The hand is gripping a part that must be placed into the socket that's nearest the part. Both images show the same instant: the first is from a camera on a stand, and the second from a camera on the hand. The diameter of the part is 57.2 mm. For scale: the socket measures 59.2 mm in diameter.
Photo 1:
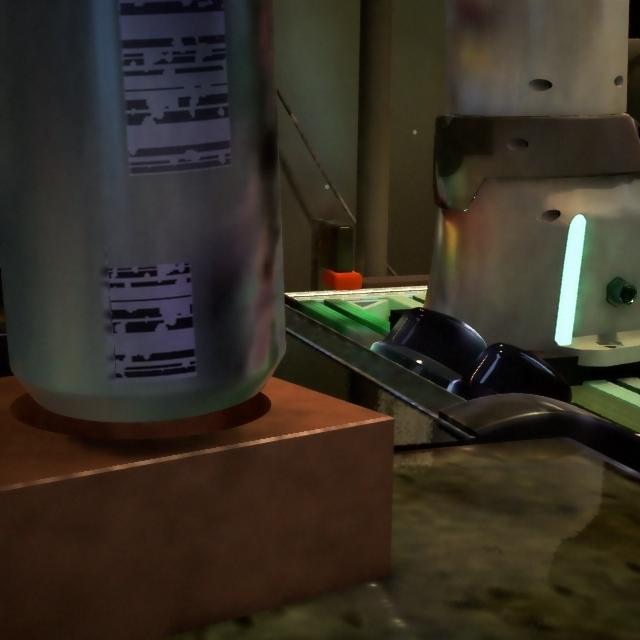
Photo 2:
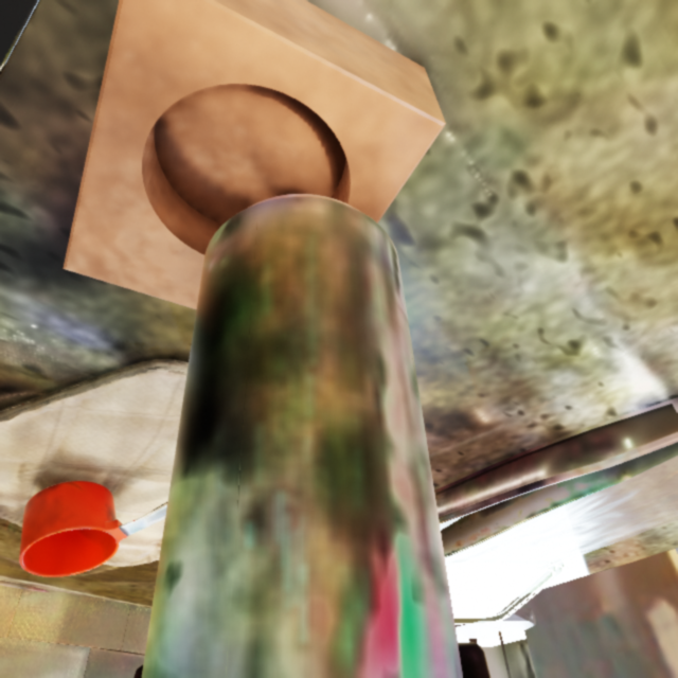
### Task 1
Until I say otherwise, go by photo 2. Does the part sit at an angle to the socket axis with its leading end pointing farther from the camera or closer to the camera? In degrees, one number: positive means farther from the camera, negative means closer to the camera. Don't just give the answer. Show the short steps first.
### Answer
If it were straight, the part would be seen about 39° from end-on
It's seen about 44° from end-on
Its rear end leans 44 - 39 = 5° farther from the camera, so its leading end points closer to the camera
So: -5
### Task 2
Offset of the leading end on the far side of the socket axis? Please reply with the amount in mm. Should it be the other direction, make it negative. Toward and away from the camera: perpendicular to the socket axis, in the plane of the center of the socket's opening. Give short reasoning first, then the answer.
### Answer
Photo 2: leading end at [302, 258], socket at [248, 187]
Photo 1: leading end at [151, 384], socket at [142, 403]
Let g be the gap along the axis, d the offset away from photo 2's camera, and s the offset to the right in photo 2
s ≈ 16.9 mm
In photo 2 it looks 18.2 mm out along the axis: 0.54 g + 0.84 d - 0.08 s = 18.2
In photo 1 it looks 3.9 mm out along the axis: 0.97 g - 0.19 d - 0.16 s = 3.9
Solving: g = 10.1 mm, d = 16.8 mm
So: 16.8
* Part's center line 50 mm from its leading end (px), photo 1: [136, 147]
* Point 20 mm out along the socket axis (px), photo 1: [141, 318]
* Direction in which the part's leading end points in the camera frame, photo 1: [0.03, 0.97, 0.26]
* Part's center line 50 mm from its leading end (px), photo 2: [303, 400]
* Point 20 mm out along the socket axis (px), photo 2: [244, 229]
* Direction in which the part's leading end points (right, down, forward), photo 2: [-0.04, -0.80, 0.60]
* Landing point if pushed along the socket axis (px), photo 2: [302, 238]
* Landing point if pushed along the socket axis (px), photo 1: [152, 431]
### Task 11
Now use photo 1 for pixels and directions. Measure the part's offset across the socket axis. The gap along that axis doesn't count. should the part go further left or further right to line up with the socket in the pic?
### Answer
further left
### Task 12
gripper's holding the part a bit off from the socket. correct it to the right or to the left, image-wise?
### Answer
to the left
